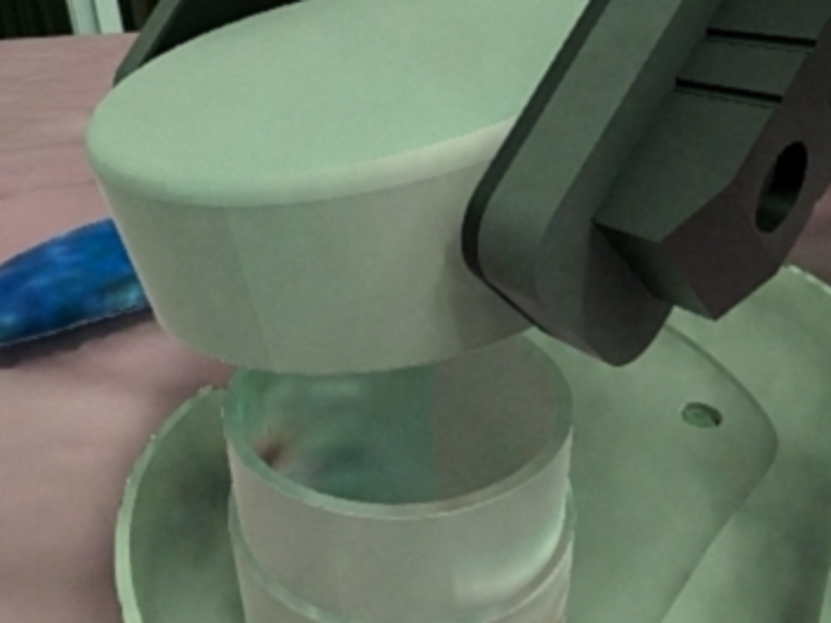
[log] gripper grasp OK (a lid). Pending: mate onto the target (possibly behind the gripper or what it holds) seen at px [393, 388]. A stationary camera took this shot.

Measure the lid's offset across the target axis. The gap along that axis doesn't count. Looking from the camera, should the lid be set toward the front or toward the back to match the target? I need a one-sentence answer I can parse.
It should be set toward the back.
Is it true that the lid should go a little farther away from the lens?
Yes
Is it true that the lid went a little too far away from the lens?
No
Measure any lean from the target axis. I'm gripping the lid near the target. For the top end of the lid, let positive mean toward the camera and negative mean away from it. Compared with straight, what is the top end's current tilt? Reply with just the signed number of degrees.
5
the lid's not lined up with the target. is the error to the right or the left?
to the left
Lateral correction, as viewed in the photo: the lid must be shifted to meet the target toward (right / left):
Right
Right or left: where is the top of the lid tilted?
left
